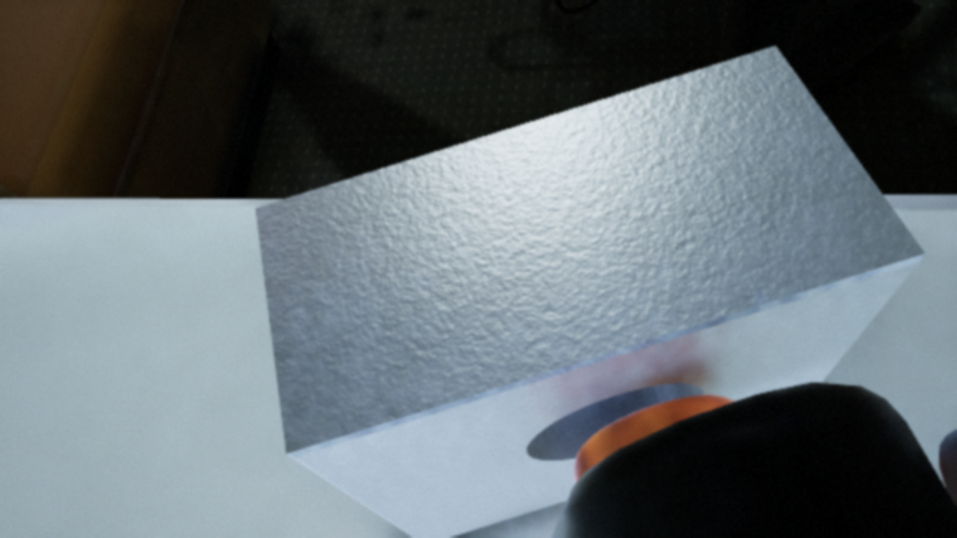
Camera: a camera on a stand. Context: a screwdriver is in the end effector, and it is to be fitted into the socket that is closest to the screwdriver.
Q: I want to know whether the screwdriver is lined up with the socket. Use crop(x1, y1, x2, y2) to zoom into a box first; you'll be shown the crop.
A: crop(400, 128, 810, 538)
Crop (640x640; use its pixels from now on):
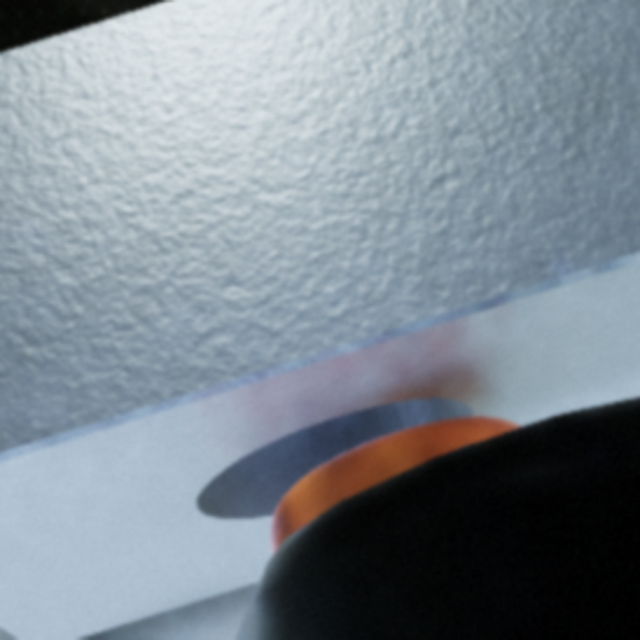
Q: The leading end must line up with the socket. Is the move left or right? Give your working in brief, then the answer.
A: Leading end at (392, 464), socket at (334, 463)
Gap along the axis ≈ 3.0 mm
Pushed straight in, it lands at (382, 439)
Its miss has a component of 53.1 px right
Scale that way ≈ 9.17 px/mm
Offset = 53.1 / 9.17 = 5.8 mm
Answer: left
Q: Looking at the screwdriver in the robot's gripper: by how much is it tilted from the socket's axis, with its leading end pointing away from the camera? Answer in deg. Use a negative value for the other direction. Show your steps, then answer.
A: If it were straight, the screwdriver would be seen about 76° from end-on
It's seen about 75° from end-on
Its back end leans 76 - 75 = 1° toward the camera, so its leading end points away from the camera
Answer: 1
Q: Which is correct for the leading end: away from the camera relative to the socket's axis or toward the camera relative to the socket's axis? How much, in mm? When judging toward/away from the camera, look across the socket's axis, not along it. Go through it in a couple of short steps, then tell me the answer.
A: Leading end at (392, 464), socket at (334, 463)
Gap along the axis ≈ 3.0 mm
Pushed straight in, it lands at (382, 439)
Its miss has a component of 6.6 px toward the camera
Scale that way ≈ 2.46 px/mm
Offset = 6.6 / 2.46 = 2.7 mm
Answer: 2.7 mm toward
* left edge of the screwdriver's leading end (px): (271, 507)
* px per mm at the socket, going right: 9.0
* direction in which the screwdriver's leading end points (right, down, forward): [-0.26, -0.82, 0.52]
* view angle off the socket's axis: 75 deg
